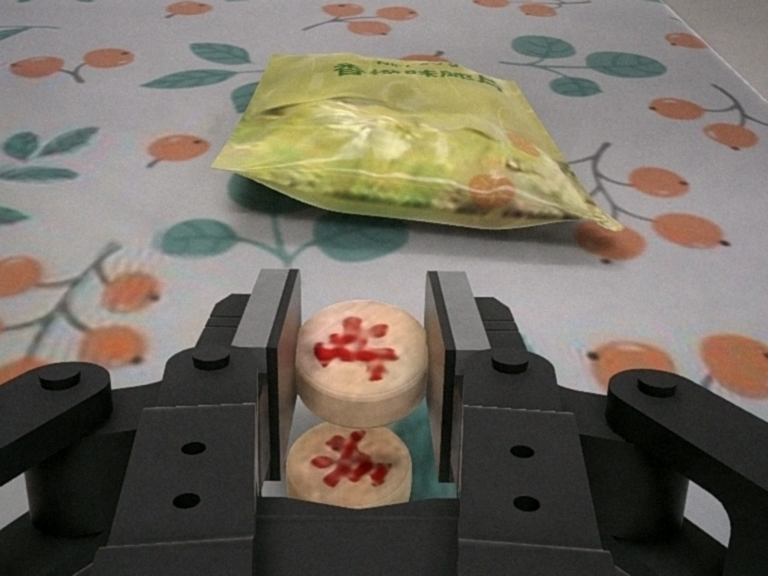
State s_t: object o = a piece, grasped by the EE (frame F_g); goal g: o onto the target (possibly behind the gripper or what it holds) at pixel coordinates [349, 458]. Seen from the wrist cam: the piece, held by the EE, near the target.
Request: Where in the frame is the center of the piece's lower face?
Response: [362, 380]
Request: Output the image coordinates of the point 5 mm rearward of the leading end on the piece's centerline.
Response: [362, 361]
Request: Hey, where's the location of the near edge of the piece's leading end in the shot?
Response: [361, 432]
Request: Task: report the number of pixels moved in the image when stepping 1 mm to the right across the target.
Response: 5.1
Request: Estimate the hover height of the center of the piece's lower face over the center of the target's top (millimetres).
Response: 20.0
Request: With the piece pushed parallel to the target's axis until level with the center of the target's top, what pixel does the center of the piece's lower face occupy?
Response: [360, 458]
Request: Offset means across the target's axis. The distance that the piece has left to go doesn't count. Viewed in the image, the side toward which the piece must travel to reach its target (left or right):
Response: Left
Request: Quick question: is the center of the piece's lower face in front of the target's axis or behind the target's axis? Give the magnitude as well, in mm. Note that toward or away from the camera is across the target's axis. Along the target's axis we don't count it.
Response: 0.1 mm behind
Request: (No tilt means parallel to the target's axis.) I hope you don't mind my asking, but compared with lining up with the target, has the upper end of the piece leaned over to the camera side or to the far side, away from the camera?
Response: Camera side
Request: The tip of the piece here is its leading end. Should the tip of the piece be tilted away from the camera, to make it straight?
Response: No
